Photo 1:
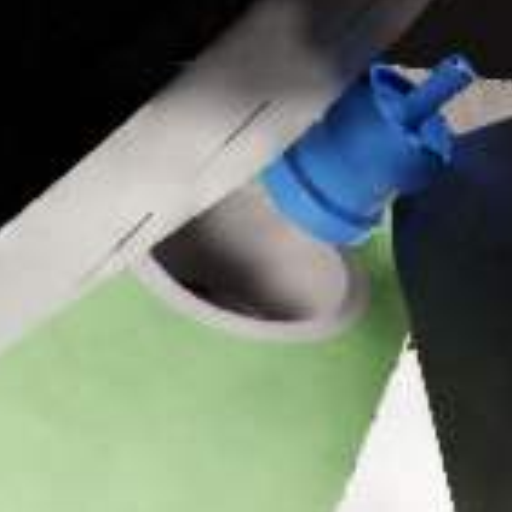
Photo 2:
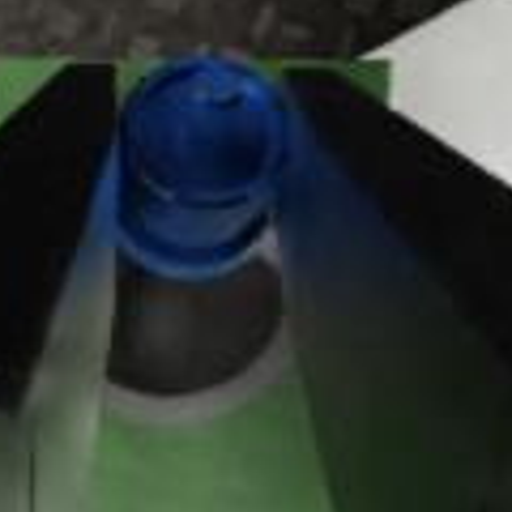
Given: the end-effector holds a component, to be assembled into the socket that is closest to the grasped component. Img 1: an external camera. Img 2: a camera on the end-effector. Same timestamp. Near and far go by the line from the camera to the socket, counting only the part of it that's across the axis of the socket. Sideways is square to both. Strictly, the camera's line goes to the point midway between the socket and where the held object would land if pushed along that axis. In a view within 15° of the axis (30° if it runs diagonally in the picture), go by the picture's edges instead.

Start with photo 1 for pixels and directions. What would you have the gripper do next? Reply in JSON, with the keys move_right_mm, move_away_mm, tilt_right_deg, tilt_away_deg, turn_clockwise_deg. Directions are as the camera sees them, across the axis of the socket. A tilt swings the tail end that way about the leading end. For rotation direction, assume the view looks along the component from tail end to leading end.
{"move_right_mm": -2.2, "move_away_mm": -5.8, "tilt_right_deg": -15, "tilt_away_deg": 2, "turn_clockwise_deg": 0}
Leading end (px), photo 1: (313, 194)
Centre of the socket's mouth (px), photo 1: (253, 250)
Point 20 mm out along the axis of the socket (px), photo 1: (351, 94)
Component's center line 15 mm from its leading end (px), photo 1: (414, 109)
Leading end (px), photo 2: (187, 203)
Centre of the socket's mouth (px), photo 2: (174, 287)
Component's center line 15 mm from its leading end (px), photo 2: (206, 128)
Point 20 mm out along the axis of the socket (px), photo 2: (128, 195)
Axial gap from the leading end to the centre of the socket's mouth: 5.6 mm
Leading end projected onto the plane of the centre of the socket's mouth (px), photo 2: (197, 228)
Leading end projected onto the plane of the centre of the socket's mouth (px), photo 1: (288, 233)
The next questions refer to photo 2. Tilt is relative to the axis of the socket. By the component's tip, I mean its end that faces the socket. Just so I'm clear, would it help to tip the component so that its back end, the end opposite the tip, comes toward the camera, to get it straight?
No
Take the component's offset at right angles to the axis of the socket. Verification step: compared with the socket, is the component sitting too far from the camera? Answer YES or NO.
YES
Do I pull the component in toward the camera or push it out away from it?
Pull it in toward the camera, 4.5 mm.
